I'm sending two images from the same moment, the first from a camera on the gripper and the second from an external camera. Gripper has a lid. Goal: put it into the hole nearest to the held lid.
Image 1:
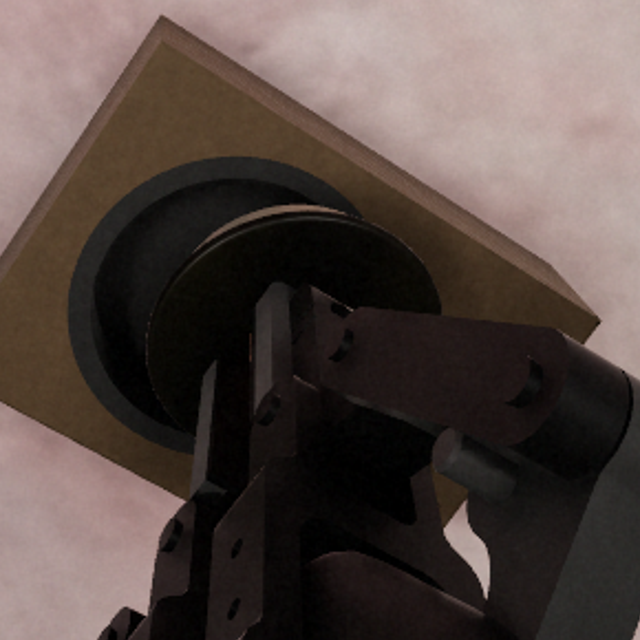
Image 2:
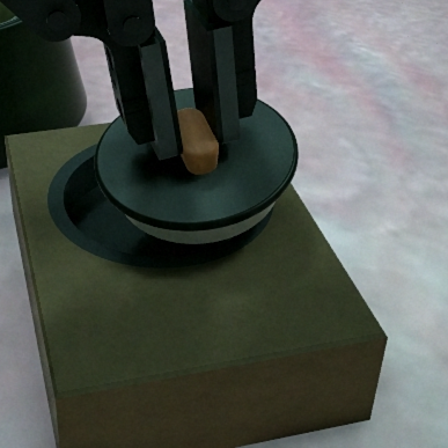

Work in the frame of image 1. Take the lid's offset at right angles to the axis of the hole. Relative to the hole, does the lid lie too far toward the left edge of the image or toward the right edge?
It lies too far toward the right edge.
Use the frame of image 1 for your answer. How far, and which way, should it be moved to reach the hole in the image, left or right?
11.8 mm left
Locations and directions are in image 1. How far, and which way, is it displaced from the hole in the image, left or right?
11.8 mm right
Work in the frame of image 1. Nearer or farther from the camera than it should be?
nearer
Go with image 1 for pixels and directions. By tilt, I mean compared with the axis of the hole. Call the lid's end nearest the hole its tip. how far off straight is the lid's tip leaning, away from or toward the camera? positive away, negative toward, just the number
-10°
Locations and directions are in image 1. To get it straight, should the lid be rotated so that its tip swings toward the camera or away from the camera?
Away from the camera
